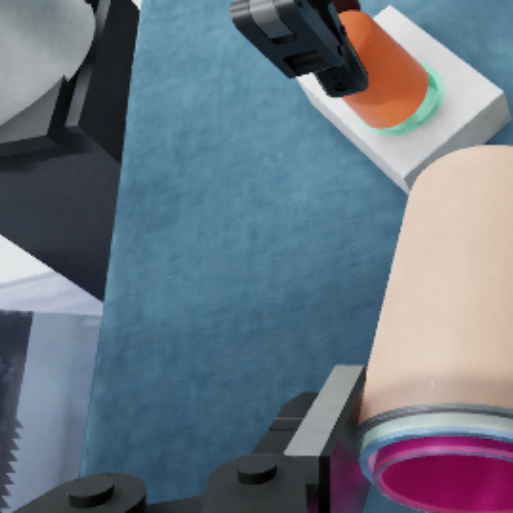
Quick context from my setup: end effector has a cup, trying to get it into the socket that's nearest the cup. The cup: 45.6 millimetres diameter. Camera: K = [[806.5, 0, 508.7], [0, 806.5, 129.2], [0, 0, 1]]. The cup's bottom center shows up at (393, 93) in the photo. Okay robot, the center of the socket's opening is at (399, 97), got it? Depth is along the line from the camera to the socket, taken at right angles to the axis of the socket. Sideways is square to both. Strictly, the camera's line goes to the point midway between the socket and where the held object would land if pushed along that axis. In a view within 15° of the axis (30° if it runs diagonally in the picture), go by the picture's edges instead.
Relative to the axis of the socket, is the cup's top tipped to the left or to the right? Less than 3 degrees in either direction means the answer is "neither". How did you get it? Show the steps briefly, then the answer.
Bottom at (393, 93)
20 mm back along its center line: (373, 74)
If it were straight, that would be at (382, 71)
The difference has a component of 9.3 px to the left
At about 1.86 px/mm, that's 9.3 / 1.86 = 5.0 mm
Its top leans asin(5.0 / 20) = 14° that way, so its bottom points to the right
Answer: Left

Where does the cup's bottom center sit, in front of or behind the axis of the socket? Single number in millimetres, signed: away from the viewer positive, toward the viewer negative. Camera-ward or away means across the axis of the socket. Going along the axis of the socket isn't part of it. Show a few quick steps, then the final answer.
Bottom at (393, 93), socket at (399, 97)
Gap along the axis ≈ 17.1 mm
Pushed straight in, it lands at (401, 111)
Its miss has a component of 13.7 px toward the viewer
Scale that way ≈ 1.32 px/mm
Offset = 13.7 / 1.32 = 10.4 mm
Answer: -10.4

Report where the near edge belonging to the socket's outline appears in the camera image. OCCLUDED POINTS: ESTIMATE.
(412, 125)

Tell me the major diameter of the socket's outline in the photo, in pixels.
79

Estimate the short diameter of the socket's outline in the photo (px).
60

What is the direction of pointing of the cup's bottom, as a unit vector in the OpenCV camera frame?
[0.41, 0.48, 0.77]
